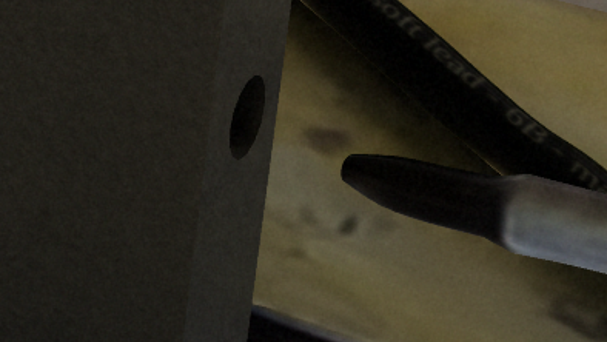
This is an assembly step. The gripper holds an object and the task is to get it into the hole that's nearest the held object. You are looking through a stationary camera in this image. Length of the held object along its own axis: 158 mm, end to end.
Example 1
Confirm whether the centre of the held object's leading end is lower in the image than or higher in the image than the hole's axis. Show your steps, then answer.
Leading end at (344, 167), hole at (247, 118)
Gap along the axis ≈ 14.8 mm
Pushed straight in, it lands at (237, 137)
Its miss has a component of 21.7 px toward the bottom of the picture
Scale that way ≈ 7.89 px/mm
Offset = 21.7 / 7.89 = 2.8 mm
So: Lower
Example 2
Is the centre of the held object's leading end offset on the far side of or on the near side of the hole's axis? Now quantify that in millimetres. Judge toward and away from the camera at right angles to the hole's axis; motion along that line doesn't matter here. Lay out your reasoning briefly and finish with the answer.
Leading end at (344, 167), hole at (247, 118)
Gap along the axis ≈ 14.8 mm
Pushed straight in, it lands at (237, 137)
Its miss has a component of 4.3 px to the near side
Scale that way ≈ 2.61 px/mm
Offset = 4.3 / 2.61 = 1.6 mm
So: Near side, 1.6 mm
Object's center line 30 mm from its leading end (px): (567, 228)
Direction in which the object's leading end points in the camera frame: [-0.92, -0.26, 0.30]
